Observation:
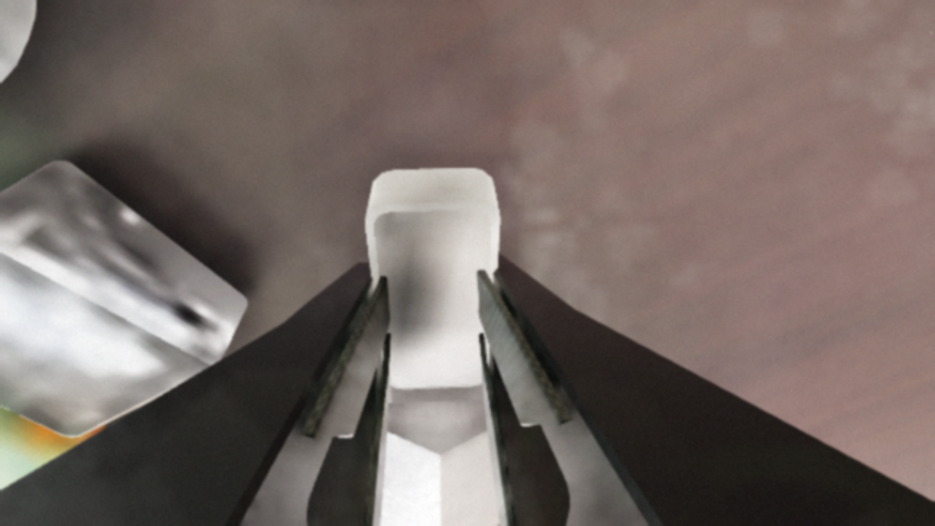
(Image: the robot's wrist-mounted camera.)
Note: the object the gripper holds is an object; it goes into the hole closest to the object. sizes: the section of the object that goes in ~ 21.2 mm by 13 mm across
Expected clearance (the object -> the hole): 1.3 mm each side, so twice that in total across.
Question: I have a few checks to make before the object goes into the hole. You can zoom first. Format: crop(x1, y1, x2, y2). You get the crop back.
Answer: crop(250, 90, 650, 490)
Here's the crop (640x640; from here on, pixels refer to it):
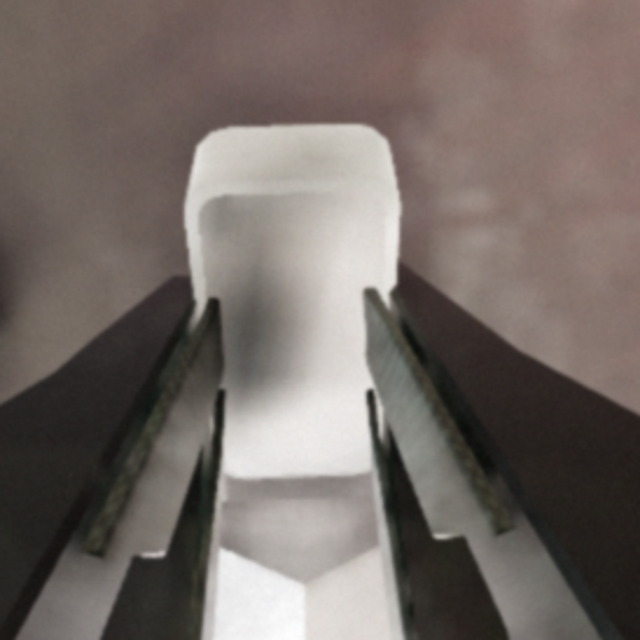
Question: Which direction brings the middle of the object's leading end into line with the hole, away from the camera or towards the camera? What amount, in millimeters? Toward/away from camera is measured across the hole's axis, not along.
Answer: 3.6 mm away
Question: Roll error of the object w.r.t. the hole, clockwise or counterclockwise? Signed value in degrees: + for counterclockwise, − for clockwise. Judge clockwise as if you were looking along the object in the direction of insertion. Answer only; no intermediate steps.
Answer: -1
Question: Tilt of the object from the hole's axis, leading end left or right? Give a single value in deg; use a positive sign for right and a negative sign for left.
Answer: 1
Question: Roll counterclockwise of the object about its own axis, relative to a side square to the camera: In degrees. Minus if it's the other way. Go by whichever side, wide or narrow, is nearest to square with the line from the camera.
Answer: -1
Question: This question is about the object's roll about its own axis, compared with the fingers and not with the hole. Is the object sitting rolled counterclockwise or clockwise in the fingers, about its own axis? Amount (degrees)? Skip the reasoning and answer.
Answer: 1 degree clockwise
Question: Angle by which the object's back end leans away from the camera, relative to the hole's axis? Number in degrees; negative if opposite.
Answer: -4
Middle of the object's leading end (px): [300, 442]
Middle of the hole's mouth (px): [301, 456]
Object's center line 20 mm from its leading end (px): [295, 323]
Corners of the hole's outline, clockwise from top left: [217, 419], [382, 415], [394, 496], [209, 501]
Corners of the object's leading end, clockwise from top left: [230, 409], [369, 405], [377, 479], [223, 484]
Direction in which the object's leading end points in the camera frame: [-0.01, 0.81, 0.59]
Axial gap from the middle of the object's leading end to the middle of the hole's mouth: 5.8 mm
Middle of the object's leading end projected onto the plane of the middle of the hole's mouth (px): [300, 475]
